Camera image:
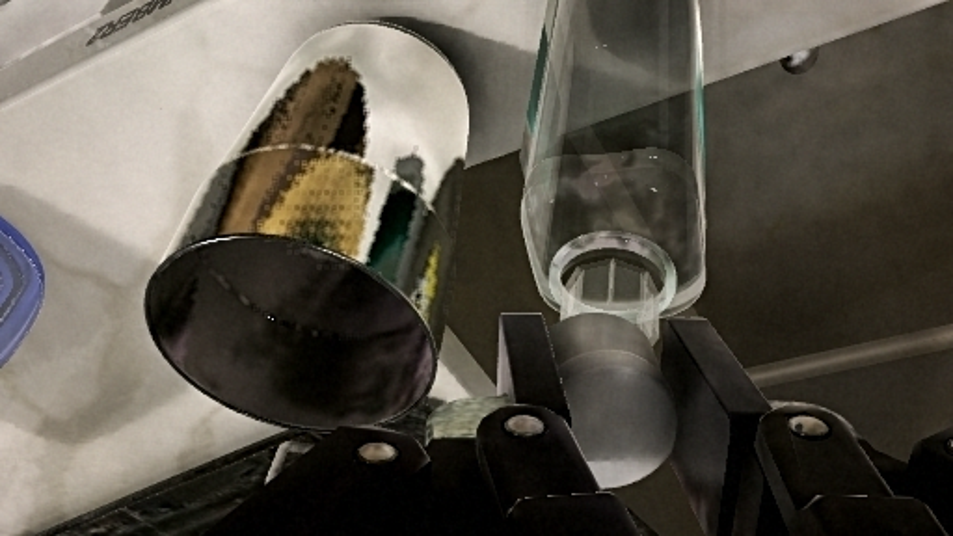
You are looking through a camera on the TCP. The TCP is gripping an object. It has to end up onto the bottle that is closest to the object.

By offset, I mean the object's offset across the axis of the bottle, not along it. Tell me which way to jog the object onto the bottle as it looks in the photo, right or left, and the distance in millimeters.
Right, 2.8 millimeters

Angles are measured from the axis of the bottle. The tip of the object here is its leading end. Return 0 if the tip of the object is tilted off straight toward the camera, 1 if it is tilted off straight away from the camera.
1

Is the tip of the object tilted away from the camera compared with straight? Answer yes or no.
yes

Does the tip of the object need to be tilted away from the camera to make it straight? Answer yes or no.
no

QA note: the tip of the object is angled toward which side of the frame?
Left

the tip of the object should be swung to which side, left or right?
right

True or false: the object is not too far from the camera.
True
